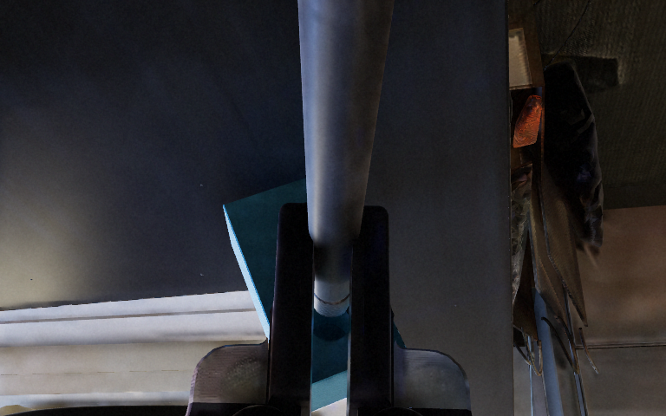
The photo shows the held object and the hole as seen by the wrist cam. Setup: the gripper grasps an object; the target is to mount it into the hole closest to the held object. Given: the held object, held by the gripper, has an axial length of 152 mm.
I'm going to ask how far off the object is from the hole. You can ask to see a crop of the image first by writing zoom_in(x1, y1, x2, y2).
zoom_in(250, 230, 400, 380)
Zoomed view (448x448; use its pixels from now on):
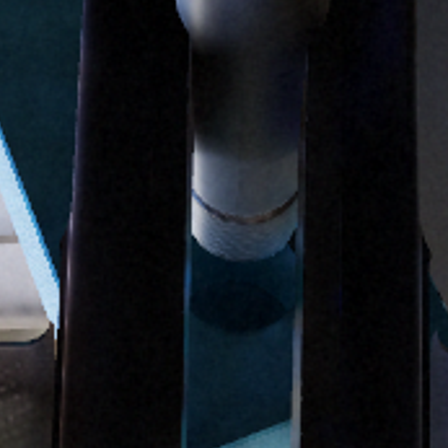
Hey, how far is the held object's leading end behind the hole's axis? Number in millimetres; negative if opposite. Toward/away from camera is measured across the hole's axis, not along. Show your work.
Leading end at (241, 212), hole at (237, 274)
Gap along the axis ≈ 5.9 mm
Pushed straight in, it lands at (240, 240)
Its miss has a component of 34.6 px away from the viewer
Scale that way ≈ 11.25 px/mm
Offset = 34.6 / 11.25 = 3.1 mm
Answer: 3.1
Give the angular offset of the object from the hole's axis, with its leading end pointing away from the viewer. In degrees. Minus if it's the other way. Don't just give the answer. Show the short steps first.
If it were straight, the object would be seen about 23° from end-on
It's seen about 14° from end-on
Its rear end leans 23 - 14 = 9° toward the viewer, so its leading end points away from the viewer
Answer: 9
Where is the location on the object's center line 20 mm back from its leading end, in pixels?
(245, 143)
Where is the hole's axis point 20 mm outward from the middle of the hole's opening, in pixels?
(242, 176)
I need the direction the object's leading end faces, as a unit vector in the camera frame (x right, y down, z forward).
[-0.02, 0.37, 0.93]
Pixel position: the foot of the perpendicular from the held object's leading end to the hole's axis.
(239, 248)
